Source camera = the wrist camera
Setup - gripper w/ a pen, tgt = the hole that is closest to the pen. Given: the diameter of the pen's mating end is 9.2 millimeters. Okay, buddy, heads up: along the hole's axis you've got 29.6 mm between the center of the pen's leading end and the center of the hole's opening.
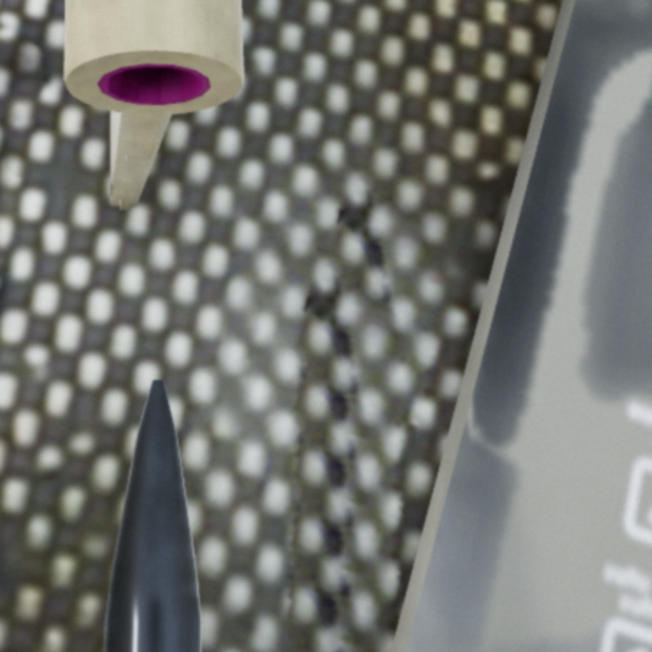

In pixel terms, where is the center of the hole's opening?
(154, 85)
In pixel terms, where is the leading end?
(157, 380)
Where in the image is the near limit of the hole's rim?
(154, 66)
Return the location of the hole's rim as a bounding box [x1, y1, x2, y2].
[104, 67, 203, 102]
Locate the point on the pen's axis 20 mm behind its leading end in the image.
(153, 590)
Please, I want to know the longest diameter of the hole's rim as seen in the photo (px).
98 px
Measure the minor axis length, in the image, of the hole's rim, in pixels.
35 px
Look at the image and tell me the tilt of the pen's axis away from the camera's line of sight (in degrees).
81 degrees
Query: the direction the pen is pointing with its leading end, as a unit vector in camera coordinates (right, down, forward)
[0.00, -0.95, 0.32]
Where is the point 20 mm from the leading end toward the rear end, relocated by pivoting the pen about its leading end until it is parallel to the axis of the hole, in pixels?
(159, 588)
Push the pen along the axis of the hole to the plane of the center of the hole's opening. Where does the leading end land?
(155, 106)
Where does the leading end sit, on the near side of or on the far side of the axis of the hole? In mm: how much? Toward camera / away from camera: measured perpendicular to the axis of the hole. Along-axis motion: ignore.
far side, 6 mm
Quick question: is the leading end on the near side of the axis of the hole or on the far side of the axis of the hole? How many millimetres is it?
far side, 6 mm
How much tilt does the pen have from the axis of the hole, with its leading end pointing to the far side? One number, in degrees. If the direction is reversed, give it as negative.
6
